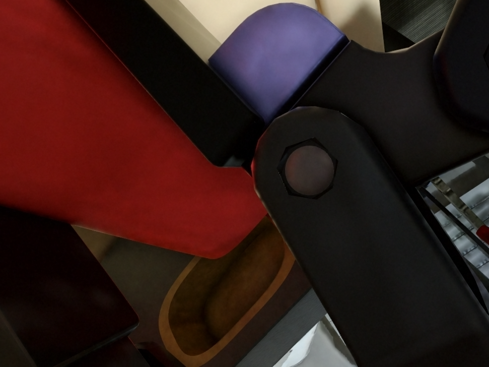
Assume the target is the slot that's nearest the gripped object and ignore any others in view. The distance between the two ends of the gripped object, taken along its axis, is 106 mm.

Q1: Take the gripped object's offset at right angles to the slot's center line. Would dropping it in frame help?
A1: Yes

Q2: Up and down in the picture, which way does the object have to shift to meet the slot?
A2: Down

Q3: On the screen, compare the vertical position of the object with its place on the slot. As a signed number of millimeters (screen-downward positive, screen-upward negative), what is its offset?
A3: -25.2 mm

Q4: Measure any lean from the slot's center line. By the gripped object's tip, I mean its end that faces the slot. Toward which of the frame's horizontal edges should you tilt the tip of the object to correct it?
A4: Toward the top edge

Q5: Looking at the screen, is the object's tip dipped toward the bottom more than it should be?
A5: Yes

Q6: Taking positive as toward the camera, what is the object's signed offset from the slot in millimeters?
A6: +6.6 mm

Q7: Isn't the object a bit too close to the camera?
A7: Yes

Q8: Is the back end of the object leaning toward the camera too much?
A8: No

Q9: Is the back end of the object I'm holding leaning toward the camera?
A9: No.

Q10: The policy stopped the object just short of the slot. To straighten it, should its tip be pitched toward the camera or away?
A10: Its tip should be pitched away from the camera.
